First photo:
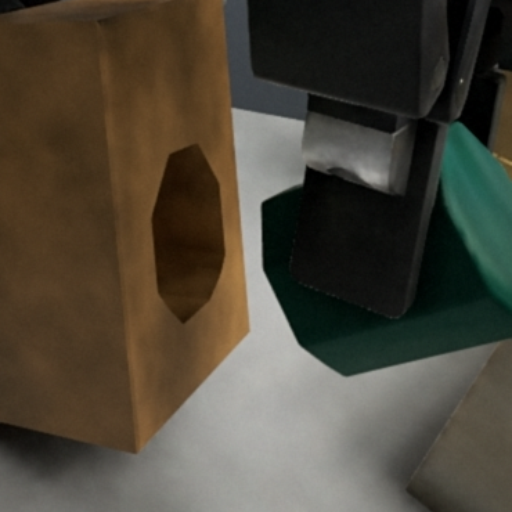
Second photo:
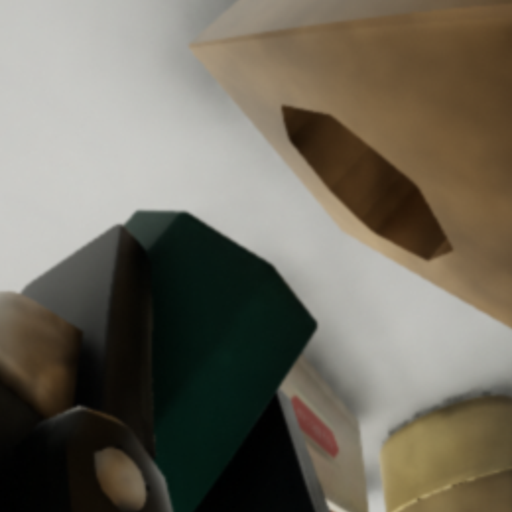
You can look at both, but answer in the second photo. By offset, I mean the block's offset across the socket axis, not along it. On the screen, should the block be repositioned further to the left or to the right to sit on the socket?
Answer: It should be repositioned further to the right.
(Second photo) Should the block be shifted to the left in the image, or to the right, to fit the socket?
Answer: It should be shifted to the right.
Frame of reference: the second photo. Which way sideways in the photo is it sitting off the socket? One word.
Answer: left
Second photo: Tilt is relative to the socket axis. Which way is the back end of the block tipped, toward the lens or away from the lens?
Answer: Toward the lens
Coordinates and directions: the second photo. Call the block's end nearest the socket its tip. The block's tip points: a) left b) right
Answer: a
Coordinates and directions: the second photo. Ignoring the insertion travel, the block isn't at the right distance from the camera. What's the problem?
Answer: It's too far from the camera.
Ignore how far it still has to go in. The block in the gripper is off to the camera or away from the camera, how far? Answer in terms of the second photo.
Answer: Away from the camera, 4.1 mm.
